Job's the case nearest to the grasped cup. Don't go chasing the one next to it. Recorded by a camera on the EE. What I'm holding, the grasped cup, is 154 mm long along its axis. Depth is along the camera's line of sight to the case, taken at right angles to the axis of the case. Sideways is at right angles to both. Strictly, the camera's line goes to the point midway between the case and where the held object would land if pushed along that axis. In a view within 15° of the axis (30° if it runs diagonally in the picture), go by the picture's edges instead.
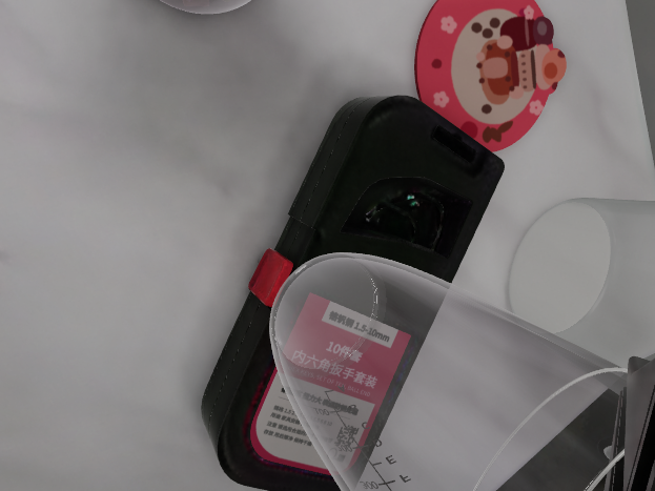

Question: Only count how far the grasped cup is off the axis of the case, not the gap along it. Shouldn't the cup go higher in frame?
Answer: Yes

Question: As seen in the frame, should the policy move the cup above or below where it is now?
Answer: Above

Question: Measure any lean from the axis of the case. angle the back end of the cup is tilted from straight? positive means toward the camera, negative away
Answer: -4°

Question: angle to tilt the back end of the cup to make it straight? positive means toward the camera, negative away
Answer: +4°

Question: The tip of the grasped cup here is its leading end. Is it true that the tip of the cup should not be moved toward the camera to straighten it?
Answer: Yes

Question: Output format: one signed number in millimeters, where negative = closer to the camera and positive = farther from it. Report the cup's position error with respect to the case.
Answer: -21.3

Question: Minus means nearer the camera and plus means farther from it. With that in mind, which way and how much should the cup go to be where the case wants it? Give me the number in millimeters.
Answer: +21.3 mm

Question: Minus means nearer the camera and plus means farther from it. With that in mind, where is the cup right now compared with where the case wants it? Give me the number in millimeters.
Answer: -21.3 mm
